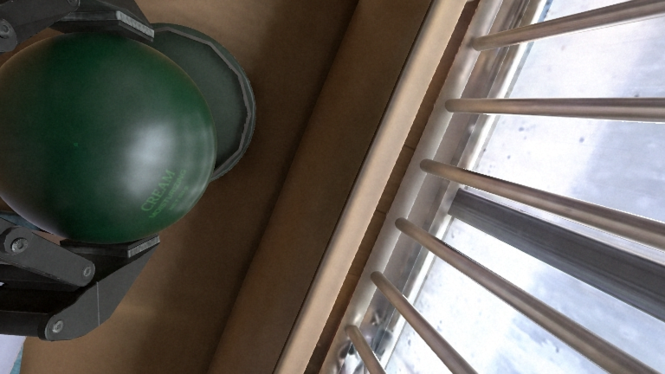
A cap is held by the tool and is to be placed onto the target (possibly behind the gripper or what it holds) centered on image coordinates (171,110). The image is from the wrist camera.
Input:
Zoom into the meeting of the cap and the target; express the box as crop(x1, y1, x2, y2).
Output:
crop(0, 14, 360, 374)
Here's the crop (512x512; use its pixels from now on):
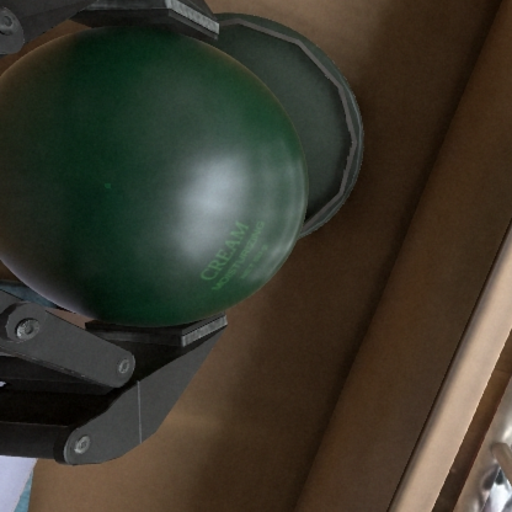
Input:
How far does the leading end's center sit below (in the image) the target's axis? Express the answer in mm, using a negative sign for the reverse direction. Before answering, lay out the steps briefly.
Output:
Leading end at [156, 182], target at [243, 137]
Gap along the axis ≈ 27.4 mm
Pushed straight on, it lands at [182, 172]
Its miss has a component of 34.3 px toward the bottom of the picture
Scale that way ≈ 3.26 px/mm
Offset = 34.3 / 3.26 = 10.5 mm
Answer: 10.5
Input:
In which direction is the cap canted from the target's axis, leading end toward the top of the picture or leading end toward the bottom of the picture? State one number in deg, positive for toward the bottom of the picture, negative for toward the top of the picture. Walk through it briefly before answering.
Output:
Leading end at [156, 182]
20 mm back along its center line: [126, 183]
If it were straight, that would be at [131, 191]
The difference has a component of 7.7 px toward the top of the picture
At about 4.49 px/mm, that's 7.7 / 4.49 = 1.7 mm
Its rear end leans asin(1.7 / 20) = 5° that way, so its leading end points toward the bottom of the picture
Answer: 5
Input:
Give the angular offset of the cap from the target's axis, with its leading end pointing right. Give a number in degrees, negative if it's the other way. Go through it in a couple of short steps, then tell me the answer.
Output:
Leading end at [156, 182]
20 mm back along its center line: [126, 183]
If it were straight, that would be at [131, 191]
The difference has a component of 4.5 px left
At about 5.05 px/mm, that's 4.5 / 5.05 = 0.9 mm
Its rear end leans asin(0.9 / 20) = 3° that way, so its leading end points right
Answer: 3
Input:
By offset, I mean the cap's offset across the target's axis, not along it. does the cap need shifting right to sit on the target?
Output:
yes
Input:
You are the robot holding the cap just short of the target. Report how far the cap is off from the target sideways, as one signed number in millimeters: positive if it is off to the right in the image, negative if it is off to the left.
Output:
-18.5 mm
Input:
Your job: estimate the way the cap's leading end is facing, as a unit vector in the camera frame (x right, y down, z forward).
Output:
[-0.23, -0.14, 0.96]
